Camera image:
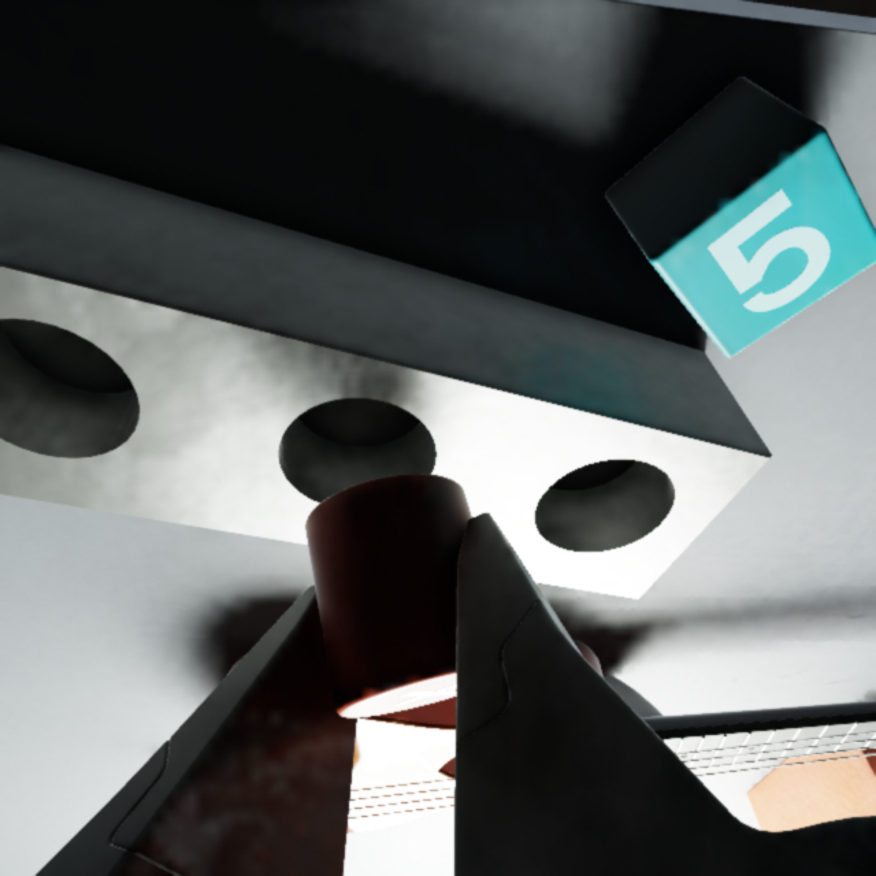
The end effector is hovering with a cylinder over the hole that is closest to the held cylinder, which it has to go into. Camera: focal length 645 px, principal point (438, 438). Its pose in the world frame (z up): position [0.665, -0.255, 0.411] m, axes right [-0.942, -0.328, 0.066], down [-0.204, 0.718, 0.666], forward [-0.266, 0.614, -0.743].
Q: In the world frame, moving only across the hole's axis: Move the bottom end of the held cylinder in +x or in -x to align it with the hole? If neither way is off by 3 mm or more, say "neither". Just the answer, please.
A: +x

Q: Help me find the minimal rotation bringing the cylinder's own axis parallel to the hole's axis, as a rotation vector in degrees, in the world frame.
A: [15, 16, 0]

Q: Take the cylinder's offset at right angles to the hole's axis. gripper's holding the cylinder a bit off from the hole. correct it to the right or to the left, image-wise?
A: to the left

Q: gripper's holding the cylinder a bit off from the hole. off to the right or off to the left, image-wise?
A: to the right

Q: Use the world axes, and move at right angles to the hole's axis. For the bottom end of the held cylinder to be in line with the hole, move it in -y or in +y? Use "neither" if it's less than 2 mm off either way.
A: neither

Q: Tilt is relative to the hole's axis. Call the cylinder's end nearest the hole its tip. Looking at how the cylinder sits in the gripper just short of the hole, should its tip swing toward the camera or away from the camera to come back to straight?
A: Its tip should swing 19° away from the camera.

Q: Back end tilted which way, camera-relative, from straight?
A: Away from the camera.

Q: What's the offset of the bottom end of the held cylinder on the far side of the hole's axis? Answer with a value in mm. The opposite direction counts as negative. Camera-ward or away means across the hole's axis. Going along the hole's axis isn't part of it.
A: 2

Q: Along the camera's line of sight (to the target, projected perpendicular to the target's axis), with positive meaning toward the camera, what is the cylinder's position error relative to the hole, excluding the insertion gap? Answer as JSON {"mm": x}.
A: {"mm": -2}

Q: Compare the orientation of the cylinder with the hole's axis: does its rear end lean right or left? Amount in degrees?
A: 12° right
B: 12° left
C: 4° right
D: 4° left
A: A

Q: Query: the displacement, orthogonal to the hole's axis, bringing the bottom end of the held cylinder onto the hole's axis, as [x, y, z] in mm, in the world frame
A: [5.5, -0.3, 0.0]

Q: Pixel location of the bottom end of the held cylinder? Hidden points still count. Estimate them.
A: (385, 508)

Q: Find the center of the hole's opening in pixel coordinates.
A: (358, 458)

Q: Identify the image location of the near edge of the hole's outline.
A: (358, 396)

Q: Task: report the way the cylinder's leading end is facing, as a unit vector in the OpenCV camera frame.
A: [-0.24, -0.85, 0.46]

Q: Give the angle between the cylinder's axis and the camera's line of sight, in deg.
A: 67

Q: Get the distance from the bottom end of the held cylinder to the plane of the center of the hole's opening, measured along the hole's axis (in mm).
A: 11

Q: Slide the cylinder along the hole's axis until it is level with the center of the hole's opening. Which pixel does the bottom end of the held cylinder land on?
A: (385, 465)
